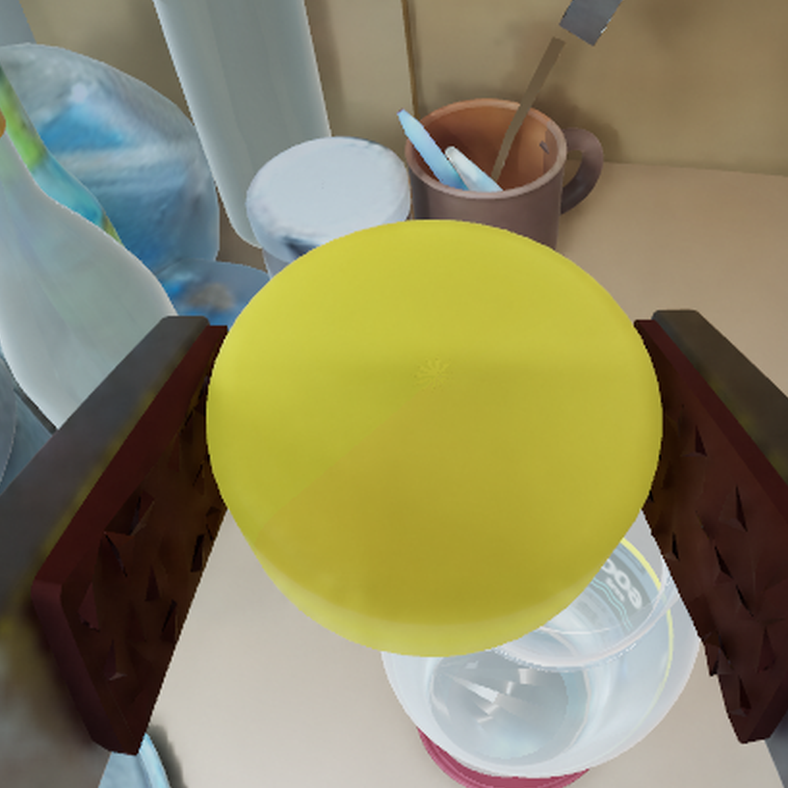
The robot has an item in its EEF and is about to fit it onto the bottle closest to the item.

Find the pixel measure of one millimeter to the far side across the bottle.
6.5
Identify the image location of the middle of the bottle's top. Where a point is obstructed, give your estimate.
(577, 518)
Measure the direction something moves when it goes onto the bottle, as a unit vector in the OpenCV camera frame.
[0.09, 0.64, 0.77]
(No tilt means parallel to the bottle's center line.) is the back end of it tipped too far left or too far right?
right
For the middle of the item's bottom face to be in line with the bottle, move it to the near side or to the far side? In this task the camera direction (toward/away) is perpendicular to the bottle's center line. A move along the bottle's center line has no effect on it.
far side
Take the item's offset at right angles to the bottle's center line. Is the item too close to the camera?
Yes.
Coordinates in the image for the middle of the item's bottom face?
(431, 464)
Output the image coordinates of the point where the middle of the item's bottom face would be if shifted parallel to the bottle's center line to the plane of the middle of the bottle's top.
(443, 548)
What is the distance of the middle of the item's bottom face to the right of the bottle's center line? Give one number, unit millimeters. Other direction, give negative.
-18.0
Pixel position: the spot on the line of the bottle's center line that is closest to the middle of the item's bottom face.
(607, 425)
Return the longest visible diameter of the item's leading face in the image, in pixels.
385 px
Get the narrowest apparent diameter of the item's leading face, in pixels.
348 px
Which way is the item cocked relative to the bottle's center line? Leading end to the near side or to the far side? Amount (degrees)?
far side, 1°
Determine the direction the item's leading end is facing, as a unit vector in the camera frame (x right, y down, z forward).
[0.01, 0.62, 0.79]
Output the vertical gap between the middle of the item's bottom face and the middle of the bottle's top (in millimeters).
26.9 mm
